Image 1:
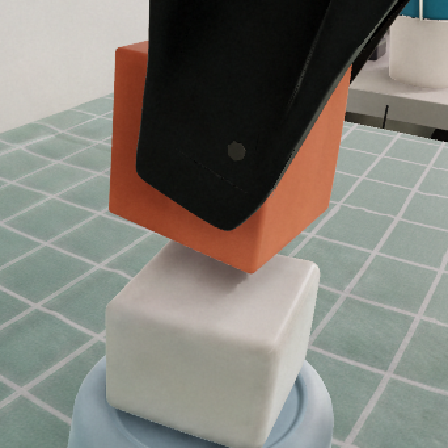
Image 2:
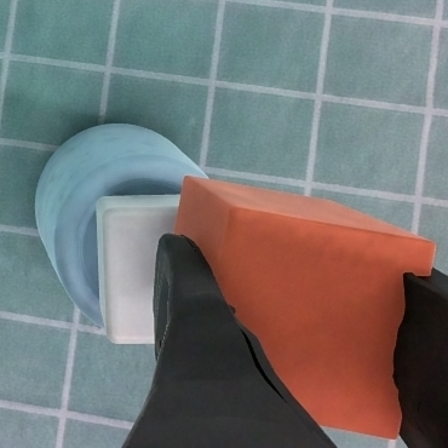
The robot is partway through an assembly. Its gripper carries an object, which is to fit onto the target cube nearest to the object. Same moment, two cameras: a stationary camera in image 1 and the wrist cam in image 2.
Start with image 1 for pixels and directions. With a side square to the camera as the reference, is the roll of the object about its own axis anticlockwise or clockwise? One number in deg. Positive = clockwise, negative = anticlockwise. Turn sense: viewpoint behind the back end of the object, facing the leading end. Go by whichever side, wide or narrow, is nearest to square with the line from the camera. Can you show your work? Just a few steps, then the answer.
Across its leading end, its midline runs from x=157, y=186 to x=295, y=240
Square to the camera, that would run from x=141, y=201 to x=303, y=221
So it's rolled about 29° clockwise
Answer: 29
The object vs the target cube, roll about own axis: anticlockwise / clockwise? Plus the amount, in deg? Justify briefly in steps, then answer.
Across its leading end, its midline runs from x=157, y=186 to x=295, y=240
Matched to the target cube, that would run from x=149, y=191 to x=301, y=232
So it's rolled about 12° clockwise
Answer: clockwise, 12 deg
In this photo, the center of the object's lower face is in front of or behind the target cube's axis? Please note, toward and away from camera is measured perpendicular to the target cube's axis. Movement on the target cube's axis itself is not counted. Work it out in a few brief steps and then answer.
Image 1: leading end at x=222, y=212, target cube at x=219, y=281
Image 2: leading end at x=243, y=259, target cube at x=172, y=277
Let g be the gap along the axis, d the offset away from image 1's camera, and s the offset to the right in image 1
s ≈ -0.4 mm
In image 1 it looks 14.7 mm out along the axis: 0.84 g + 0.54 d = 14.7
In image 2 it looks 16.1 mm across the axis (right is positive): 0.96 d - 0.27 s = 16.1
Solving: g = 6.8 mm, d = 16.7 mm
Answer: behind
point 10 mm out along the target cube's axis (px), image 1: x=223, y=236
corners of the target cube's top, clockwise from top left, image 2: x=104, y=211, x=235, y=208, x=241, y=344, x=109, y=345
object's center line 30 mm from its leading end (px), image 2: x=302, y=312
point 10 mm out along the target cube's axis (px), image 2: x=181, y=289
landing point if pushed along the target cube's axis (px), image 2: x=234, y=252
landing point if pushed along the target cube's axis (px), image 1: x=220, y=239
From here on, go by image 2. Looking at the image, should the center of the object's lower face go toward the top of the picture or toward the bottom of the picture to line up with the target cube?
down
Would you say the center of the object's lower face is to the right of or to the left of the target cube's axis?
right
